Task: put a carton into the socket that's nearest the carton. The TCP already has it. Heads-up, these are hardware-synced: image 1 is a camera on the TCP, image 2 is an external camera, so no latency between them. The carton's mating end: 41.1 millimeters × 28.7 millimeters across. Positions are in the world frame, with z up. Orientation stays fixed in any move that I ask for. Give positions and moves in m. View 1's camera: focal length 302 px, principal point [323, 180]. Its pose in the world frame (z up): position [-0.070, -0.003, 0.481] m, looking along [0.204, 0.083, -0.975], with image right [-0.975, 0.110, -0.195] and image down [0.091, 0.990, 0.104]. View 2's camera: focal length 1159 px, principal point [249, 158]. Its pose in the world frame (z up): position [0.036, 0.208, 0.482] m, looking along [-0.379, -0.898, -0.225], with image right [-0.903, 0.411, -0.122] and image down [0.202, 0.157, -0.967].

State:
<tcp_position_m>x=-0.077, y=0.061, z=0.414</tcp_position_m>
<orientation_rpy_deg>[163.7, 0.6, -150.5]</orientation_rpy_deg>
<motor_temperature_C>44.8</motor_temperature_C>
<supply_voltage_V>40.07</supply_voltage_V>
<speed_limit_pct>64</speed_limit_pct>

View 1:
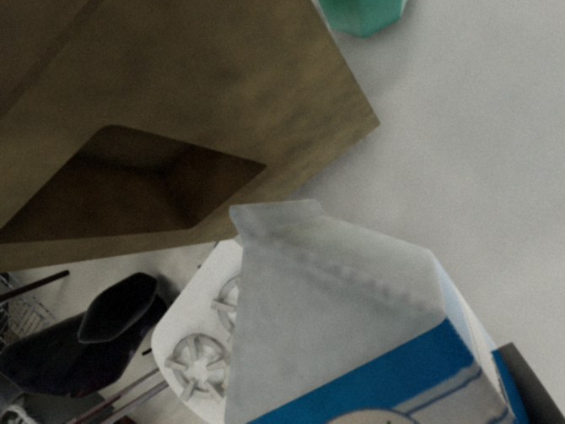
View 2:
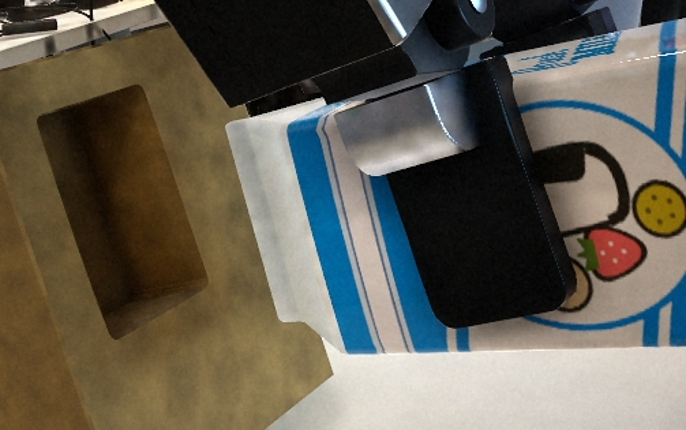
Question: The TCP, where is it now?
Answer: x=-0.077, y=0.061, z=0.414
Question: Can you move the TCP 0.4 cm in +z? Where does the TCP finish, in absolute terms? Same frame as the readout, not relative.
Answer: x=-0.077, y=0.061, z=0.418
